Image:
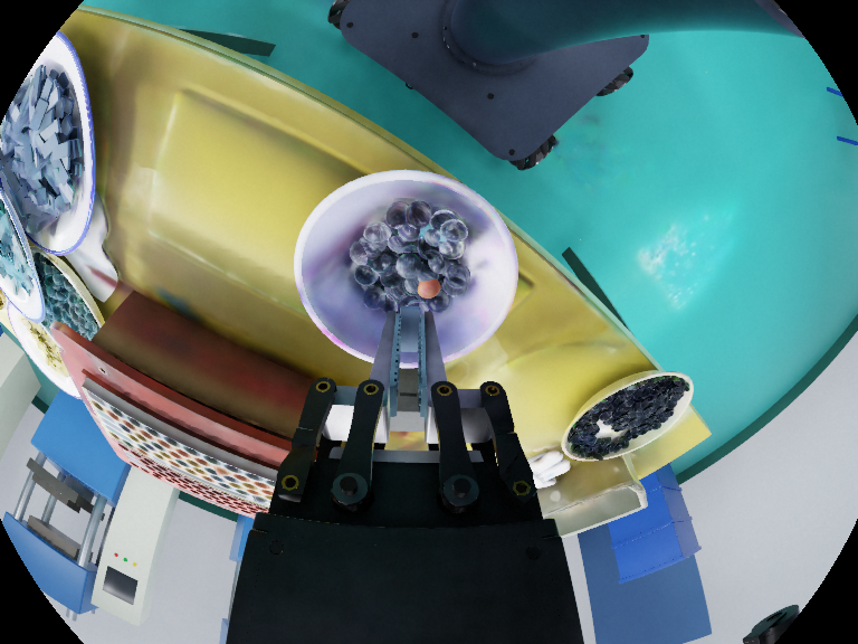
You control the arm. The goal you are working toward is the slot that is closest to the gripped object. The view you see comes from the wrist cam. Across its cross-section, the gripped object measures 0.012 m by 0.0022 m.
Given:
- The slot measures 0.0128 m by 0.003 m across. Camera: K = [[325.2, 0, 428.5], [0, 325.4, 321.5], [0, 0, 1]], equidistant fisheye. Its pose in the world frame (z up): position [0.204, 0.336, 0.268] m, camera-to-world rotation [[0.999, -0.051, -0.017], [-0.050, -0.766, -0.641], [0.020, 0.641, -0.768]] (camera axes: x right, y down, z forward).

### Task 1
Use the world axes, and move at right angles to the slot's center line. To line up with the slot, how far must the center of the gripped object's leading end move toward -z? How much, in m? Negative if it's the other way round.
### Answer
-0.0041

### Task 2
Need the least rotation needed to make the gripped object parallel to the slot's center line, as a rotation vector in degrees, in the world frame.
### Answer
[2, 0, -3]

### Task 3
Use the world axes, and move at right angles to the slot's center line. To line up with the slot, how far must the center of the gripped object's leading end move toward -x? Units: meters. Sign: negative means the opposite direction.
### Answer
-0.0023

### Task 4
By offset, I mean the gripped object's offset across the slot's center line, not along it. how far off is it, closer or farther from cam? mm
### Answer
farther, 3.9 mm

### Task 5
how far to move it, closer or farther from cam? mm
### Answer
closer, 3.9 mm

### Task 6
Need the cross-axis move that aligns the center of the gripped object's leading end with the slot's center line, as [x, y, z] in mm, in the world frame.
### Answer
[2.3, -0.4, 4.1]

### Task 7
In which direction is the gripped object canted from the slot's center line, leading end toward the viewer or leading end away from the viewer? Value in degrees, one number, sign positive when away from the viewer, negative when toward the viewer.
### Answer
-1

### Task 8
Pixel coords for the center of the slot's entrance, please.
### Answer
[408, 394]

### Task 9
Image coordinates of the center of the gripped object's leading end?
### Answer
[409, 351]

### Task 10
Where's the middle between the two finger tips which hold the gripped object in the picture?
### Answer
[409, 330]

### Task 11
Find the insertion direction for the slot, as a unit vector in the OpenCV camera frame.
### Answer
[-0.11, 0.76, 0.63]

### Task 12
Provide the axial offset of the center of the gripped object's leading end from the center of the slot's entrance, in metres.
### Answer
0.0401

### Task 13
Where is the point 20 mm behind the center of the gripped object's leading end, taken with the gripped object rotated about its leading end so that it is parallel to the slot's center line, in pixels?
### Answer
[411, 327]

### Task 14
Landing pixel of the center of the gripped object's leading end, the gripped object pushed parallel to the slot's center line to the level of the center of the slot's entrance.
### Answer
[405, 389]

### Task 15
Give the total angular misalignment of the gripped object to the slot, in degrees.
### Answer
3
